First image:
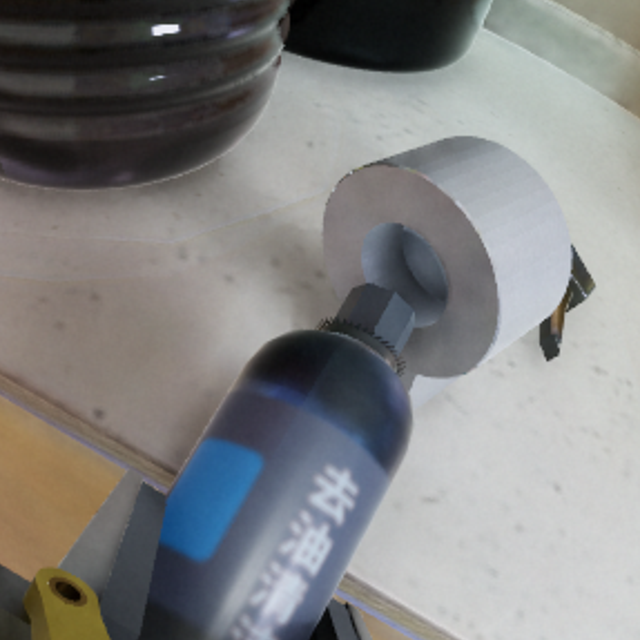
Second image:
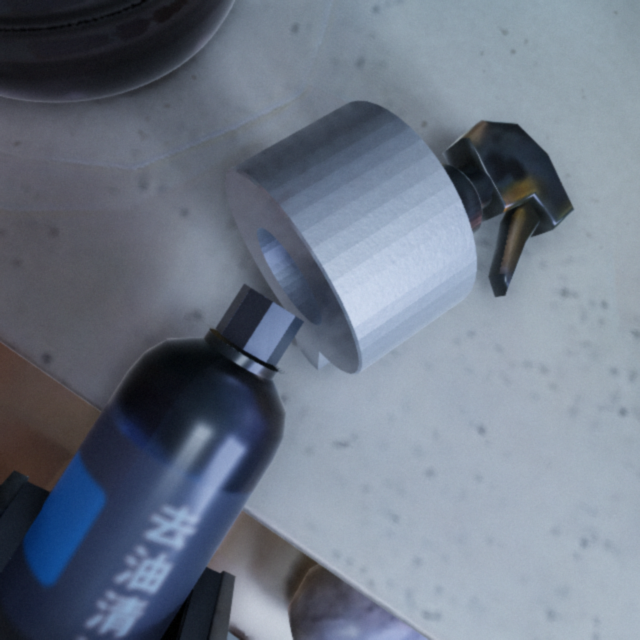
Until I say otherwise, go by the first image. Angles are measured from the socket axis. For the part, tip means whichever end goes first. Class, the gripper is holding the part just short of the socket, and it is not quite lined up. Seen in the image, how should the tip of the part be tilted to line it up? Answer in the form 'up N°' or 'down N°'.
down 26°

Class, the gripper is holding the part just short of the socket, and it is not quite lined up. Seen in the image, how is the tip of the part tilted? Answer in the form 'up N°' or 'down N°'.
up 26°

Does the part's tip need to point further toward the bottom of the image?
Yes

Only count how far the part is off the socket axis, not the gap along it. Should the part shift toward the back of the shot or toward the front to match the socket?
Toward the front

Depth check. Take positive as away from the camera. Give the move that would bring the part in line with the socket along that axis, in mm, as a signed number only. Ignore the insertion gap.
-7.7

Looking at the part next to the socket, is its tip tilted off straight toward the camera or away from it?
Its tip is tilted off toward the camera.

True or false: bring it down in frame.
False

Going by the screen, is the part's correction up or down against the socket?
The correction is up on the screen.

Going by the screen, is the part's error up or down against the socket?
The error is down on the screen.
